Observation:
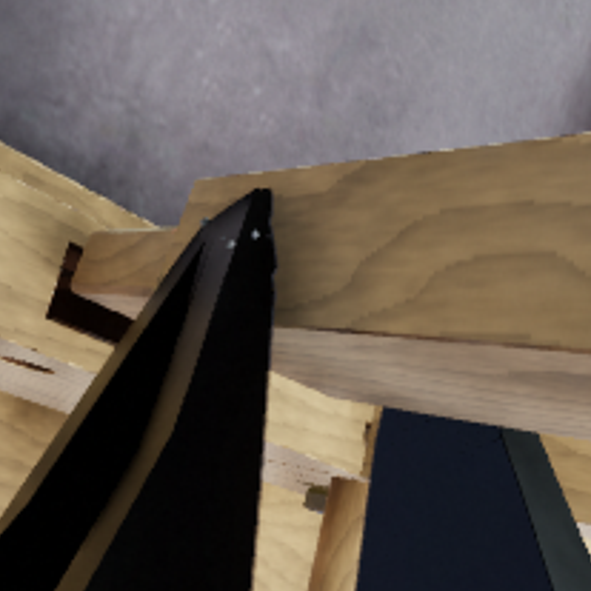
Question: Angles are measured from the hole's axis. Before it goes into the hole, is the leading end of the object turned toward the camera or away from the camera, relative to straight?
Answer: away

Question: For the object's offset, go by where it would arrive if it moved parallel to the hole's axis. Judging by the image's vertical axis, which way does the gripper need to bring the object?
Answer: Down

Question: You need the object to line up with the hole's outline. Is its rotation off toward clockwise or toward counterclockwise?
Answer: It's off toward clockwise.
